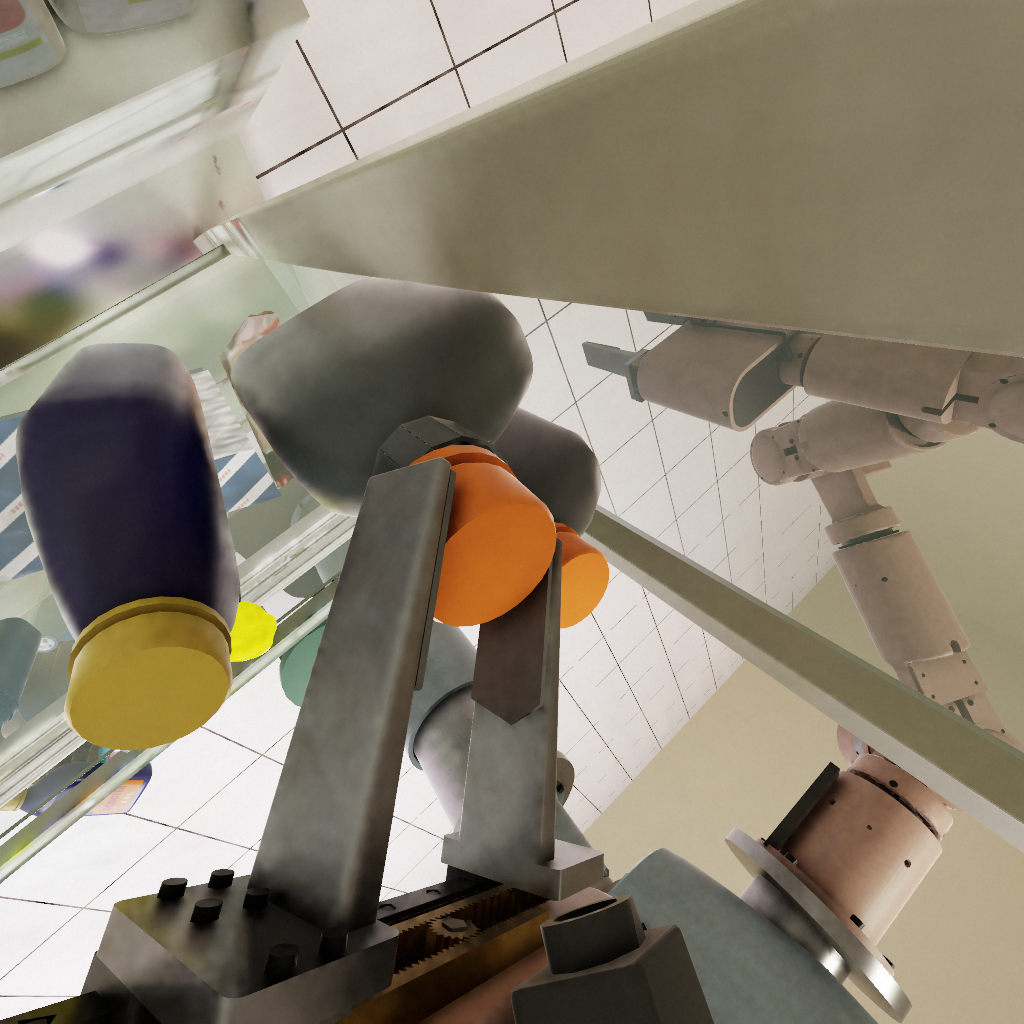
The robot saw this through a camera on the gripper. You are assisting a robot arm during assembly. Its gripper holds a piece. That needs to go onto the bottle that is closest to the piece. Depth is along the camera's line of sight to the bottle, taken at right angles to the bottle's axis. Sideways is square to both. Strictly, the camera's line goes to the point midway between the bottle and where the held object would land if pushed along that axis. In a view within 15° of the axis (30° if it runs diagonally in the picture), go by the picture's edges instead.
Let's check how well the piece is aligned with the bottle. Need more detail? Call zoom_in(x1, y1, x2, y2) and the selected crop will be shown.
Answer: zoom_in(290, 370, 560, 640)
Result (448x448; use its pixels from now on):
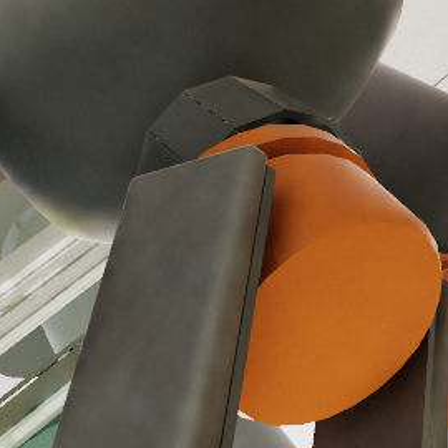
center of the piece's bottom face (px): [262, 237]
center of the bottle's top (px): [280, 211]
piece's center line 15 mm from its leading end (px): [301, 283]
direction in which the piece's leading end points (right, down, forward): [-0.53, -0.52, 0.67]
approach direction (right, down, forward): [-0.54, -0.40, 0.74]
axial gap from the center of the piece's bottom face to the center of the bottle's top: 5.2 mm
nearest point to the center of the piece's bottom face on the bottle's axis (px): [293, 222]
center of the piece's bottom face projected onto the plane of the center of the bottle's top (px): [250, 226]
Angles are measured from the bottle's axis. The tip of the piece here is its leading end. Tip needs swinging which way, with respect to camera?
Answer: Away from the camera.
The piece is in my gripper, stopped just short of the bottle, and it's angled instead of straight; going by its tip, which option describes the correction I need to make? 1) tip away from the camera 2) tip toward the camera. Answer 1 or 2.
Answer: 1
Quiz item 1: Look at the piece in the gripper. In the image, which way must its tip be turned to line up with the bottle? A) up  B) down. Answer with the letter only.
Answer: B
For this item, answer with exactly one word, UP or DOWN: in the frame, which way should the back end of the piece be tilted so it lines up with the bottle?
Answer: UP
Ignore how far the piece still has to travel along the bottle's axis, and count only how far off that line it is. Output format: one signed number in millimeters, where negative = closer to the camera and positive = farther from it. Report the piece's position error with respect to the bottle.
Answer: -3.0
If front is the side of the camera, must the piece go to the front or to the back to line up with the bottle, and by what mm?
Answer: To the back, 3.0 mm.
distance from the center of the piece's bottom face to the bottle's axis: 6.5 mm
